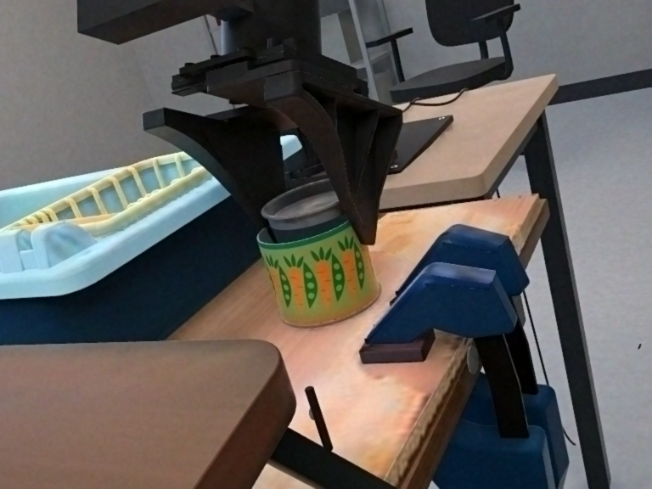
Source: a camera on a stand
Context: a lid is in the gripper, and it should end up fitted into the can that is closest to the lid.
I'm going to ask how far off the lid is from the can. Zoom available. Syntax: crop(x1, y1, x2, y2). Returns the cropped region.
crop(260, 120, 450, 310)
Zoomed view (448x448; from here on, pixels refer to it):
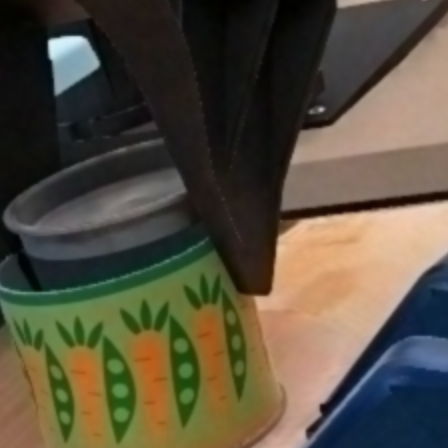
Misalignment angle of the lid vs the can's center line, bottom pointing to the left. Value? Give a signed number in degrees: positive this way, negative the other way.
-1
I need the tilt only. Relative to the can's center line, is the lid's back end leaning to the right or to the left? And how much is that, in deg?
left, 1°
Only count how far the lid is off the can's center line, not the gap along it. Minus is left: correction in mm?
-7.8 mm
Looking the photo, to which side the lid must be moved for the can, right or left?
Left
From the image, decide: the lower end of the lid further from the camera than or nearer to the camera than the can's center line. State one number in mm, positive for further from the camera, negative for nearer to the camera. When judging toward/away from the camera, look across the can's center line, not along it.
9.0
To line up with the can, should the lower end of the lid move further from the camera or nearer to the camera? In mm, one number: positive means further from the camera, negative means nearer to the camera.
-9.0
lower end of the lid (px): x=133, y=213
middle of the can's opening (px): x=110, y=242
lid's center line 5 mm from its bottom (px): x=128, y=196
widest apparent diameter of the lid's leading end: 228 px
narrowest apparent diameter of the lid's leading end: 63 px
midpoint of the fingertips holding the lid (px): x=152, y=301
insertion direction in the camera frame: [0.27, 0.91, 0.31]
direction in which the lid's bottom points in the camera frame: [0.29, 0.90, 0.32]
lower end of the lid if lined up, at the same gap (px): x=107, y=231
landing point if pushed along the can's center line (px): x=137, y=225
